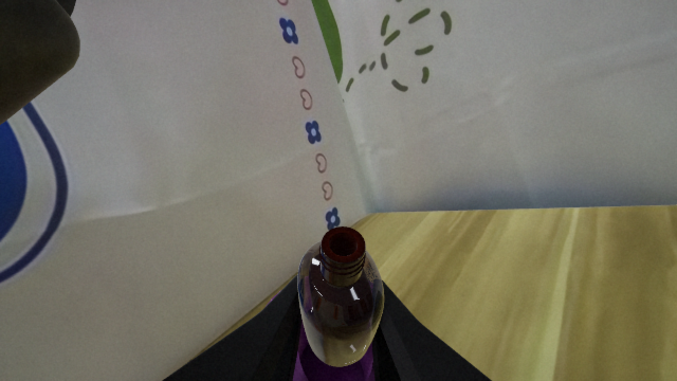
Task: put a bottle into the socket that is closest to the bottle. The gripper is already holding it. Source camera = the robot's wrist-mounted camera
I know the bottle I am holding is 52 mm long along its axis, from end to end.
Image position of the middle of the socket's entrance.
(334, 343)
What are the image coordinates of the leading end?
(336, 322)
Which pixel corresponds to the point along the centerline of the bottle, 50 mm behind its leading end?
(342, 248)
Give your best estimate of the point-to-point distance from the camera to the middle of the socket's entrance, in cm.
13.1 cm
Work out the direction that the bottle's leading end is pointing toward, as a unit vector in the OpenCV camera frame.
[-0.04, 0.72, 0.69]
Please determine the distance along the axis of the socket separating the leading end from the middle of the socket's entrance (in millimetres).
8.3 mm
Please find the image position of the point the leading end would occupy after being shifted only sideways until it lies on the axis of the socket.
(335, 333)
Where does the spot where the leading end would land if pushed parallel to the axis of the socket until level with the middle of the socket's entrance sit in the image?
(335, 332)
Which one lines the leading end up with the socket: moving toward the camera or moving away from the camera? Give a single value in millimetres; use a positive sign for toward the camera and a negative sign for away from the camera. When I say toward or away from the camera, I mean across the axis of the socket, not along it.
4.2
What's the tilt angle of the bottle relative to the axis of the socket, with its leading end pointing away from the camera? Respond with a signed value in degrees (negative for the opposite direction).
5.1
